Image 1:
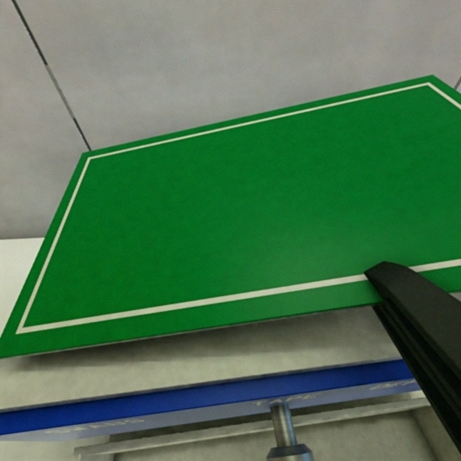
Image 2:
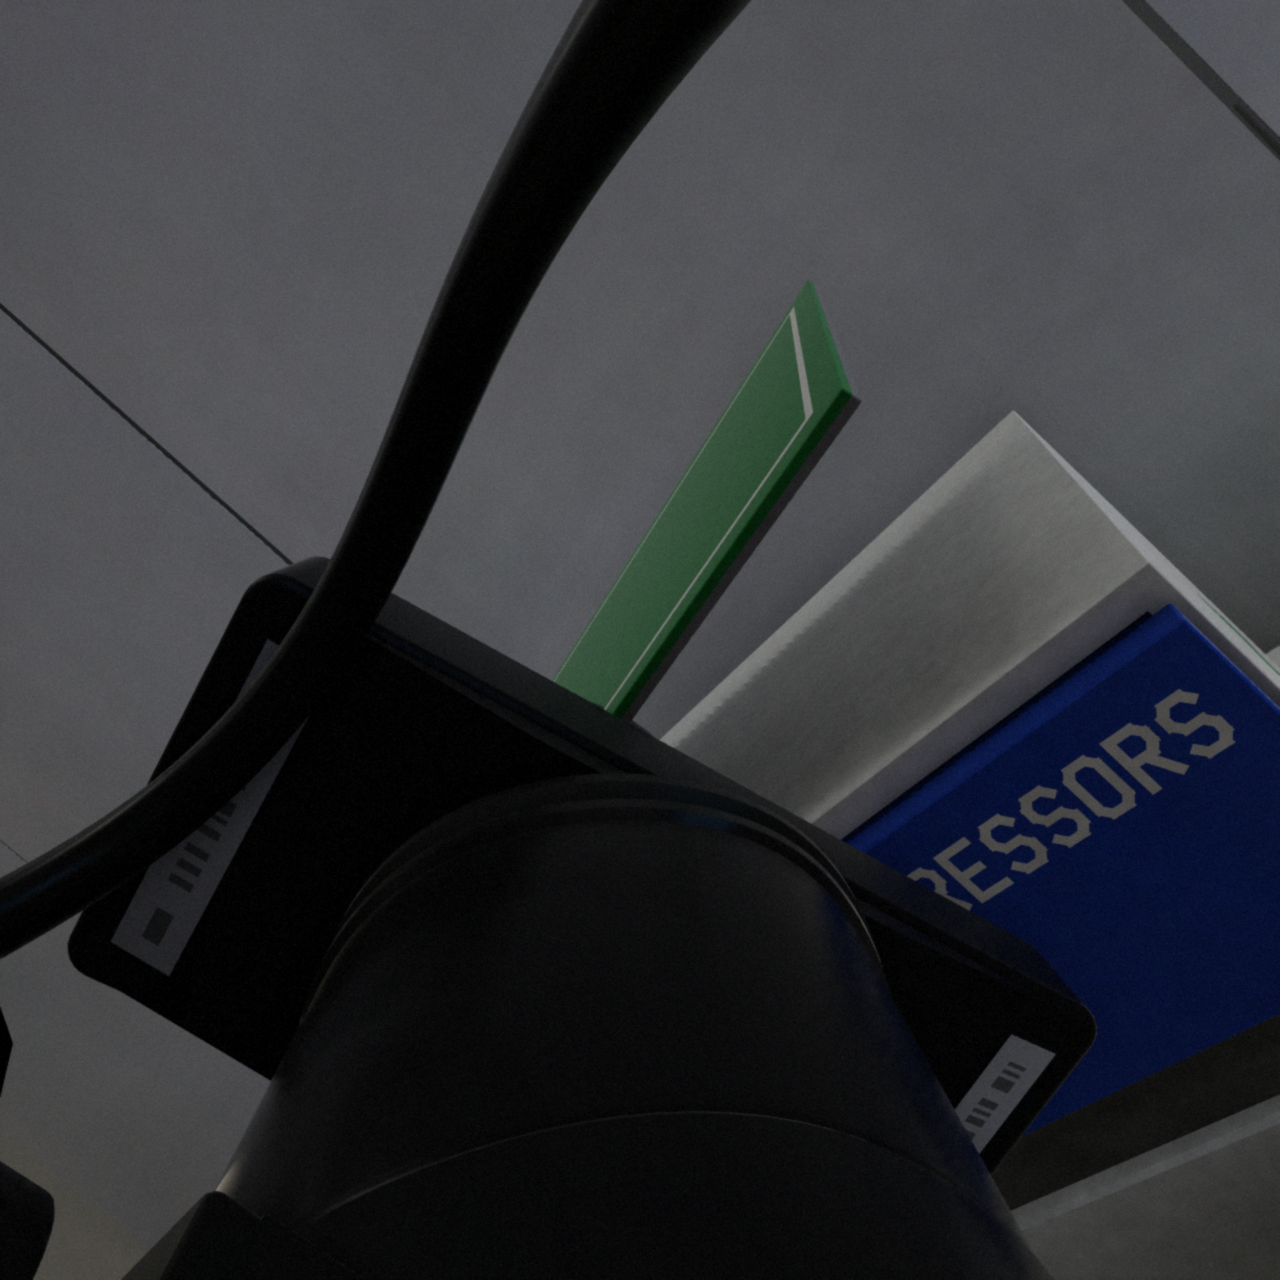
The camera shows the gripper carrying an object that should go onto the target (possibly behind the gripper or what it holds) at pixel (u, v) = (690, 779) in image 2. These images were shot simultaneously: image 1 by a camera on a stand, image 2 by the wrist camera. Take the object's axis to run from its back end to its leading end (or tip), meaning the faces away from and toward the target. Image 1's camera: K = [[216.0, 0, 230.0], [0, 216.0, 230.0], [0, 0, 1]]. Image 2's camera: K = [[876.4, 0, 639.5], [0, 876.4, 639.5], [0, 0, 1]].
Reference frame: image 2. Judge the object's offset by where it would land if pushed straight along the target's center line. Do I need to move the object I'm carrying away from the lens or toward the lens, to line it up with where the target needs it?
I need to move it away from the lens.

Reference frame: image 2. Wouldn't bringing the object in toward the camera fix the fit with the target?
No

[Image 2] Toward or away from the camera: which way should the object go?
Away from the camera

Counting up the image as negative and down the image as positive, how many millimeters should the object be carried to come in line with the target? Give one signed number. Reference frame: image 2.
-3.3 mm

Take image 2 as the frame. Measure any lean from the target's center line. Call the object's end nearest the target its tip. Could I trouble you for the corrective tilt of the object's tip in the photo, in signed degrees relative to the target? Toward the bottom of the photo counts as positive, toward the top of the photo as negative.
+13.1°

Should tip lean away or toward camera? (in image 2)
toward
